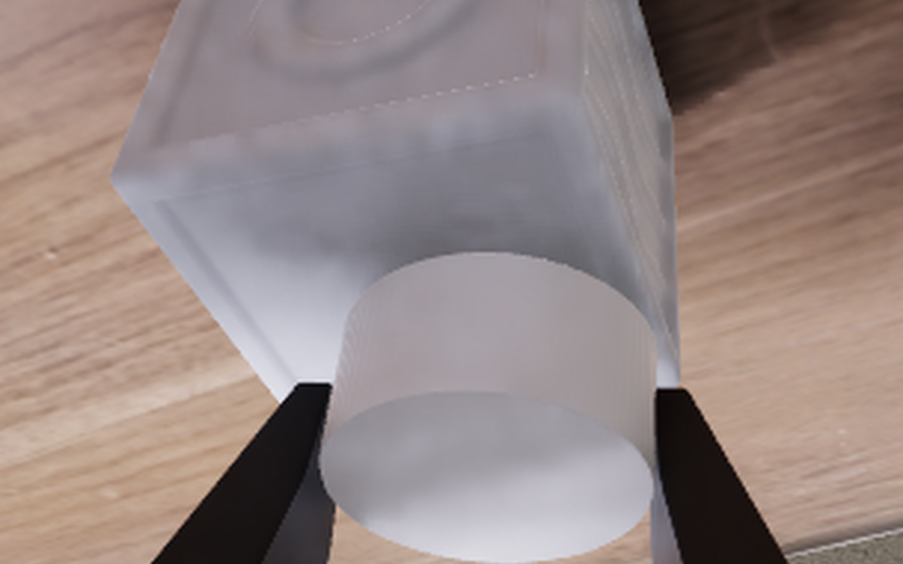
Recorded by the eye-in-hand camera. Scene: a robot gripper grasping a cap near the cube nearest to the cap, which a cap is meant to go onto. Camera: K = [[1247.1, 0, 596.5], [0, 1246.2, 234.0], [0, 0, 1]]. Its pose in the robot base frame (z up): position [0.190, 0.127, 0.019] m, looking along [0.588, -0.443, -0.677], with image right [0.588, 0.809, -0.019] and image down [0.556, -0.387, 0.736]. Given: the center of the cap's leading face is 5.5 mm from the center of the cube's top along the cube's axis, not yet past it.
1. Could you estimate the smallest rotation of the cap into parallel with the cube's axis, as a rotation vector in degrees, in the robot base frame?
[-1, 0, 0]

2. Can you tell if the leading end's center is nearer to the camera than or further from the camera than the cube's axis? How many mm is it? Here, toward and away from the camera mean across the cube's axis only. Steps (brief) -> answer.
Leading end at (501, 352), cube at (418, 295)
Gap along the axis ≈ 5.5 mm
Pushed straight on, it lands at (504, 316)
Its miss has a component of 11.5 px further from the camera
Scale that way ≈ 5.28 px/mm
Offset = 11.5 / 5.28 = 2.2 mm
Answer: Further, 2.2 mm

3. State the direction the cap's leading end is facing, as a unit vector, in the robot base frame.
[0.00, 0.03, -1.00]

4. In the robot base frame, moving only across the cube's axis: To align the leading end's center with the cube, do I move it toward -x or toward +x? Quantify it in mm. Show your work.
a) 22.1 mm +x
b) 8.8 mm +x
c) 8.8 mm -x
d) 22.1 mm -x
Move to the right ≈ -10.4 mm, along [0.70, 0.71, 0.00]
Move further from the camera ≈ -2.2 mm, along [0.71, -0.70, 0.00]
x: -10.4 × 0.7 + -2.2 × 0.71 = -8.8 mm
Answer: c

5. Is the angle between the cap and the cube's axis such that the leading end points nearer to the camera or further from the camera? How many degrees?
Nearer, 1°

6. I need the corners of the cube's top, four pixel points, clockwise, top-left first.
(98, 177), (576, 87), (685, 392), (305, 444)

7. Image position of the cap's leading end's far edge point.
(487, 435)

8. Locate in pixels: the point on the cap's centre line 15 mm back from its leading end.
(489, 463)

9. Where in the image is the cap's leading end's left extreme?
(344, 333)

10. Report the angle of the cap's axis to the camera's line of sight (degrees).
54°

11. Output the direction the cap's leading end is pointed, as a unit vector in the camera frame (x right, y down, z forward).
[0.04, -0.75, 0.66]

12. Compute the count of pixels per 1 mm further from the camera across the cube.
5.4

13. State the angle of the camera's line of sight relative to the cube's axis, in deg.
51°

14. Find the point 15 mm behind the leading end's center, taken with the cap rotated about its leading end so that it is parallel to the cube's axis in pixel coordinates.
(491, 462)

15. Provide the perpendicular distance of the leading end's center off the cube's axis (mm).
10.6 mm
